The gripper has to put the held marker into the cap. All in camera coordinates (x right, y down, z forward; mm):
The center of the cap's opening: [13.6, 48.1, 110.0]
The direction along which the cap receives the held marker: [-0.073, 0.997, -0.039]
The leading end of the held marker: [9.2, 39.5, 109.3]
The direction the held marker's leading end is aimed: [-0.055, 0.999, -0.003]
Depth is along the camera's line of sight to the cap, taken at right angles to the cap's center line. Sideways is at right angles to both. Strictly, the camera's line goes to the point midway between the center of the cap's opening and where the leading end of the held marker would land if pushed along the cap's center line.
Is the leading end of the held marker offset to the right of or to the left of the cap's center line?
Left
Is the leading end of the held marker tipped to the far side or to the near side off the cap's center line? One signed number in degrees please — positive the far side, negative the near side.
2
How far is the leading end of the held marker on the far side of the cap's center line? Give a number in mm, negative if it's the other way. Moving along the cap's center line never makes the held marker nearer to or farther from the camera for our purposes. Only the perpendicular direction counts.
-1.7
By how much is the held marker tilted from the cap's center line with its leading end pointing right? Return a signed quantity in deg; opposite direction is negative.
1
